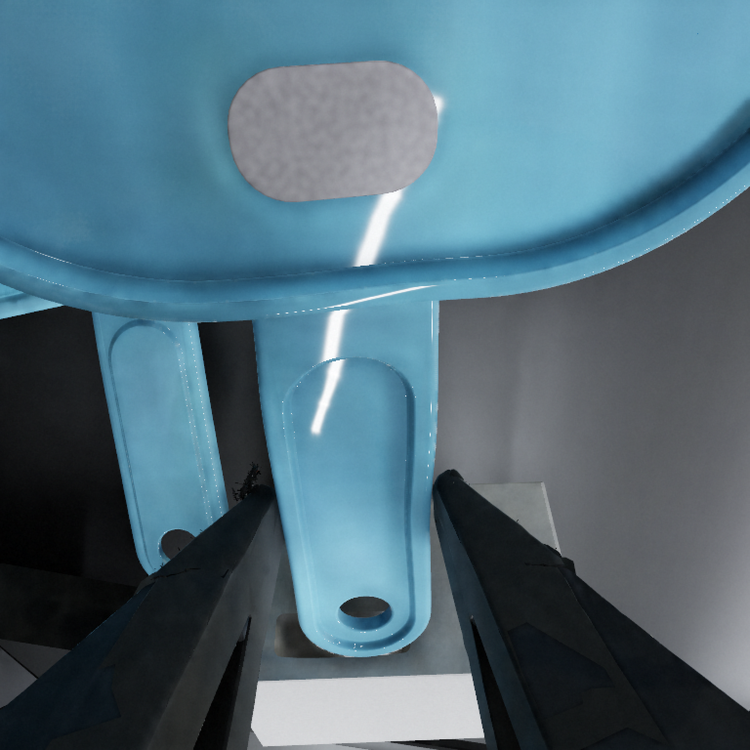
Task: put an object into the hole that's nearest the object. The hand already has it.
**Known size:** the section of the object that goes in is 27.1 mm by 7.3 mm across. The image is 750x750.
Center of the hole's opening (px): [342, 634]
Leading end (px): [365, 644]
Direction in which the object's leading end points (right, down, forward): [0.01, 0.81, 0.59]
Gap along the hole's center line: 1.1 mm
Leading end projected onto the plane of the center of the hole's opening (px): [365, 646]
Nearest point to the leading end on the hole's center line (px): [342, 632]

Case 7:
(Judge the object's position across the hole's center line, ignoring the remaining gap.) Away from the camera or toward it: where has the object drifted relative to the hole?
Toward it

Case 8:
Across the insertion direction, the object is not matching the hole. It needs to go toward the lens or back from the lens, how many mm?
Back from the lens, 2.9 mm.

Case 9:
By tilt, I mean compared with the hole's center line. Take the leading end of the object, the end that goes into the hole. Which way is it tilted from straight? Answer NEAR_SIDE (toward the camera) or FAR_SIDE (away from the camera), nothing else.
NEAR_SIDE

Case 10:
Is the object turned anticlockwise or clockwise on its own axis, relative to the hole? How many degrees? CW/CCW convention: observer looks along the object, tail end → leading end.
Anticlockwise, 0.5°

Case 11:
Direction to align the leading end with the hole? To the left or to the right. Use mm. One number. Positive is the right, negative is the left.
-4.8
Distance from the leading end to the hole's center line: 5.6 mm
